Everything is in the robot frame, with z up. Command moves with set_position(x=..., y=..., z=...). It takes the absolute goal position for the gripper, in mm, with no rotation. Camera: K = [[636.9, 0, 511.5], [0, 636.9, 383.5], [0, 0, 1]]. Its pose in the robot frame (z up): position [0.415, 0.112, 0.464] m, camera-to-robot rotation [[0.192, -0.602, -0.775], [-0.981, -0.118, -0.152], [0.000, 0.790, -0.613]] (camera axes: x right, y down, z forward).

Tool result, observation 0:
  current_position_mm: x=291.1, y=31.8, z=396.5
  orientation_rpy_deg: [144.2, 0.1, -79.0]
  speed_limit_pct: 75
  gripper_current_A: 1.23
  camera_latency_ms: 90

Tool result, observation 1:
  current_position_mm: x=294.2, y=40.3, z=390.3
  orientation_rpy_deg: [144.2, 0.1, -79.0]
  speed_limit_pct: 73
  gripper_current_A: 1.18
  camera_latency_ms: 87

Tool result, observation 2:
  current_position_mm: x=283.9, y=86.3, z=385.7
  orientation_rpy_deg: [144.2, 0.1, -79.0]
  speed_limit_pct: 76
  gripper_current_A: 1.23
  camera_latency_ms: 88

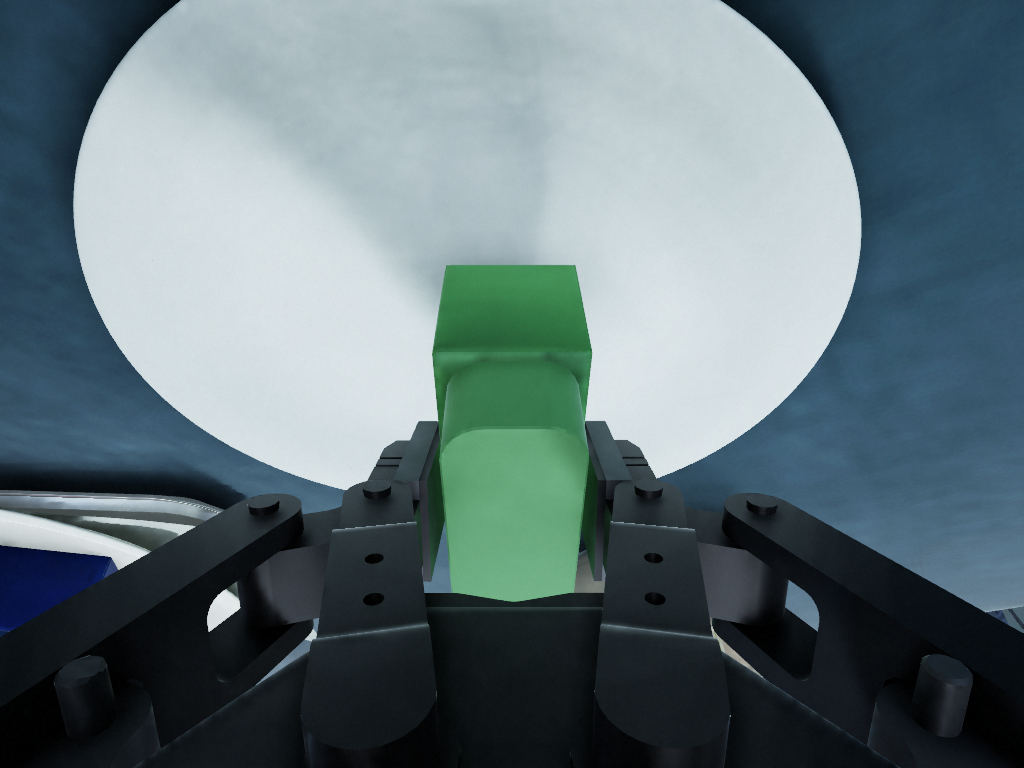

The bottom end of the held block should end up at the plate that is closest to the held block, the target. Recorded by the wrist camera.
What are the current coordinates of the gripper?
x=283.9, y=86.3, z=385.7

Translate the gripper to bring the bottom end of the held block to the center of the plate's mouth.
set_position(x=278.8, y=97.1, z=373.0)

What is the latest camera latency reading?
88 ms
